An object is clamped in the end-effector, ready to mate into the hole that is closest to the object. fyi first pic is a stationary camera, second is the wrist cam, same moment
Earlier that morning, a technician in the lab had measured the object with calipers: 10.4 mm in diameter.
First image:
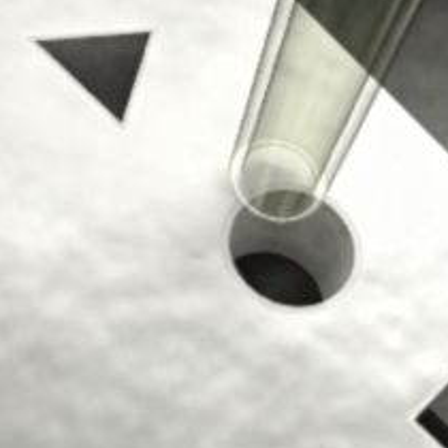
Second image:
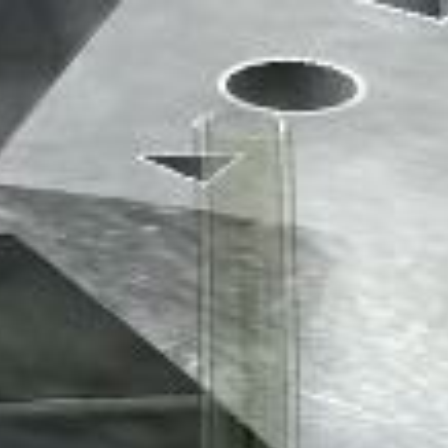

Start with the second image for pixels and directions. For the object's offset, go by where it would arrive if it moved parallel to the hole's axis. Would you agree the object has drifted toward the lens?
No
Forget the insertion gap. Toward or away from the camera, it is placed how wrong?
Too far away from the camera
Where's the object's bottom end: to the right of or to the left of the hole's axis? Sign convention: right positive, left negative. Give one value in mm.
-5.3
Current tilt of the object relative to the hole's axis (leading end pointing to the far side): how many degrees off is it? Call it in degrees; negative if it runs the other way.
0.9
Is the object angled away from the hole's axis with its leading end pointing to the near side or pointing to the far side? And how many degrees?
Far side, 0.9°
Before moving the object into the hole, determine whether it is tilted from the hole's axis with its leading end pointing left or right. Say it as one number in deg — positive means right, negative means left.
-0.1
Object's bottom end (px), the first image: (277, 180)
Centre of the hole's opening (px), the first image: (293, 247)
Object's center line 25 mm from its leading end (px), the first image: (327, 54)
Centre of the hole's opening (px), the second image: (291, 87)
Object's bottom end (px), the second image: (242, 124)
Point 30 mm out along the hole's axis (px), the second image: (299, 348)
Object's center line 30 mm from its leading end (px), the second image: (248, 381)
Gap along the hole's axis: 3.0 mm
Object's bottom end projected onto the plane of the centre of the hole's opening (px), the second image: (241, 100)
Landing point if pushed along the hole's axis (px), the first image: (273, 192)
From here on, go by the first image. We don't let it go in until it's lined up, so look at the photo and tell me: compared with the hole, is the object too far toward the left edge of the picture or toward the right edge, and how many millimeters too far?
Toward the left edge, 4.1 mm
